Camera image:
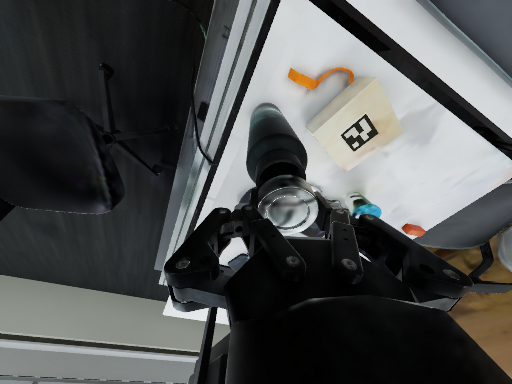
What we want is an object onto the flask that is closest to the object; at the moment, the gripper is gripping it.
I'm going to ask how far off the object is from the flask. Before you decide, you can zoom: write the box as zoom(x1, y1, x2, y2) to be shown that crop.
zoom(220, 130, 340, 250)
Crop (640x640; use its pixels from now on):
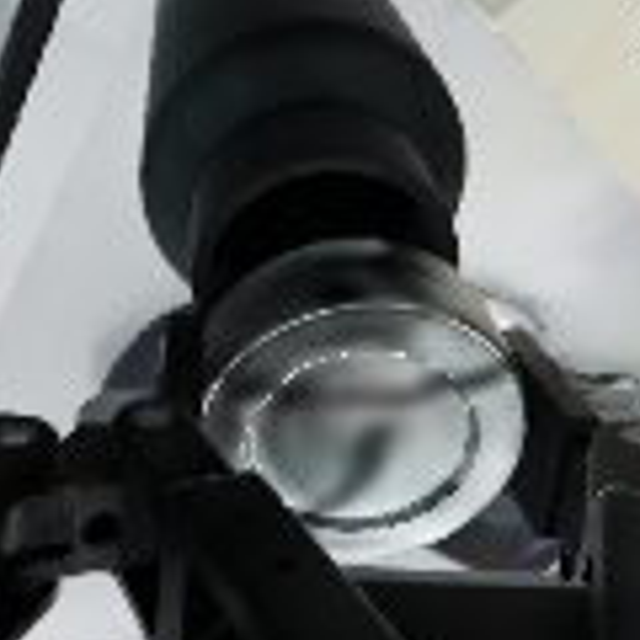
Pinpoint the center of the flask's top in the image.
(324, 279)
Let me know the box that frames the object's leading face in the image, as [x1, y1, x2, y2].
[193, 236, 497, 483]
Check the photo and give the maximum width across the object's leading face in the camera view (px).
305 px
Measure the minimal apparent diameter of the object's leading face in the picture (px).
243 px
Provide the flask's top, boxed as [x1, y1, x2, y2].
[191, 156, 461, 382]
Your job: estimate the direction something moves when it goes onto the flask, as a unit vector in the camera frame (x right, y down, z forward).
[0.00, -0.59, 0.81]
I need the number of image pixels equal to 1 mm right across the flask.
5.6
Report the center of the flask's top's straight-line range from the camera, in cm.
16.1 cm
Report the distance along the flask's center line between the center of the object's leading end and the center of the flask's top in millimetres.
5.0 mm
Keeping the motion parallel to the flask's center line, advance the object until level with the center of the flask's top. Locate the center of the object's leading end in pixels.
(340, 355)
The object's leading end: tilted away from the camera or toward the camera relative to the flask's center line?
Away
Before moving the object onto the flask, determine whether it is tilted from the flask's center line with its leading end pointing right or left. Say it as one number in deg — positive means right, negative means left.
0
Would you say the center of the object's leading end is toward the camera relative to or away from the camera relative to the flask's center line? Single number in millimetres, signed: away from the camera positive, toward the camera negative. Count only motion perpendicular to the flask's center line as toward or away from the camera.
17.9
